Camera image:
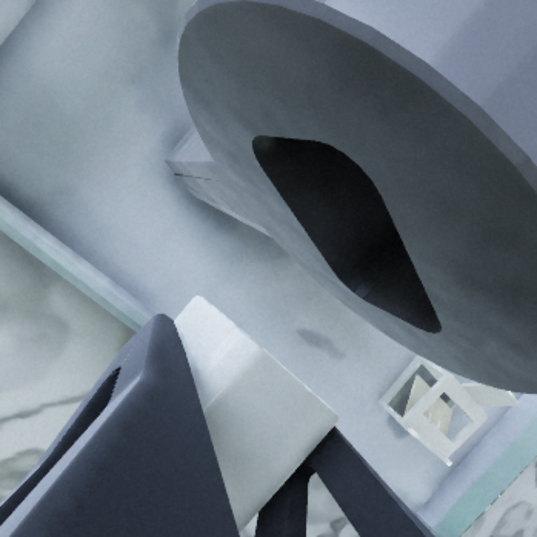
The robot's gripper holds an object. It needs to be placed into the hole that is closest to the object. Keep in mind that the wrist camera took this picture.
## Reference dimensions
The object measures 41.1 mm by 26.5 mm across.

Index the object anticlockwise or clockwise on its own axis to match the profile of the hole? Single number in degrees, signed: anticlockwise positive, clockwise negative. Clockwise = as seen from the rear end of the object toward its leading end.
-3
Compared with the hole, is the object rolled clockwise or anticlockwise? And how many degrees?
Anticlockwise, 3°
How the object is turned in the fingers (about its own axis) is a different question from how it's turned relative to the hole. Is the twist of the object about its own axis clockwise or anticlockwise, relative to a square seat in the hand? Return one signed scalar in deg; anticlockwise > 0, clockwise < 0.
-9
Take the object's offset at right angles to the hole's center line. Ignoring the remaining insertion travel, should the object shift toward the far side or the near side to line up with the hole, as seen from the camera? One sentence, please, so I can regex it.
It should shift toward the near side.
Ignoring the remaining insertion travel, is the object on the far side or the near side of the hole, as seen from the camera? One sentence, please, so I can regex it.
It is on the far side.
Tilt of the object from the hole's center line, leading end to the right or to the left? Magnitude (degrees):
Left, 1°
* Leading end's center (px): [272, 357]
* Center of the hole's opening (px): [350, 245]
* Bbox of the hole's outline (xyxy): [252, 135, 440, 333]
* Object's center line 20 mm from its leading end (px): [215, 423]
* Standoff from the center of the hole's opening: 22.6 mm
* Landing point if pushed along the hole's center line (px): [339, 281]
